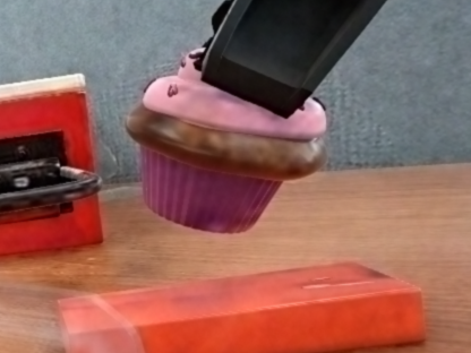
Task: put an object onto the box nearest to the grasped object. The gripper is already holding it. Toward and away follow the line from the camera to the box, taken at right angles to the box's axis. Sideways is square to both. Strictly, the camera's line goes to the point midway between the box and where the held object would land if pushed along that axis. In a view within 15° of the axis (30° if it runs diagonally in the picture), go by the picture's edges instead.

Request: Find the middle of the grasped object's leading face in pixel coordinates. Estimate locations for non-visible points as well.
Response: (196, 213)

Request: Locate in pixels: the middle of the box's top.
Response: (220, 293)

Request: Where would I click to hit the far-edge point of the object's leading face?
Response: (197, 197)

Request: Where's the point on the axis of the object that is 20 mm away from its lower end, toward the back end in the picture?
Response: (212, 148)

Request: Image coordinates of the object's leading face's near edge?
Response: (194, 231)

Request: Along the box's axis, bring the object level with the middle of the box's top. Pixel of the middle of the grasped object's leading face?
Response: (204, 287)

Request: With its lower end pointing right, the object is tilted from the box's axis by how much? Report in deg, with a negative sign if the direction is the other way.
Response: -18.6

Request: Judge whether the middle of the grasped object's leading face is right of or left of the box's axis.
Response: left

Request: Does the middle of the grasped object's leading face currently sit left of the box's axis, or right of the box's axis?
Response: left

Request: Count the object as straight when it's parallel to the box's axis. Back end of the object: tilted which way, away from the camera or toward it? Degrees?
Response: Toward the camera, 8.2°

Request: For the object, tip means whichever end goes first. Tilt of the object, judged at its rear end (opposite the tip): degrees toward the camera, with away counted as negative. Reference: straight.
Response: 8.2°

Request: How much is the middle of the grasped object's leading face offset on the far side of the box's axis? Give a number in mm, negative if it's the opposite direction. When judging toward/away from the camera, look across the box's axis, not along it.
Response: 5.0

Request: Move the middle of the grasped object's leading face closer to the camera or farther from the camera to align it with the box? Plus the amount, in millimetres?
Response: 5.0 mm closer
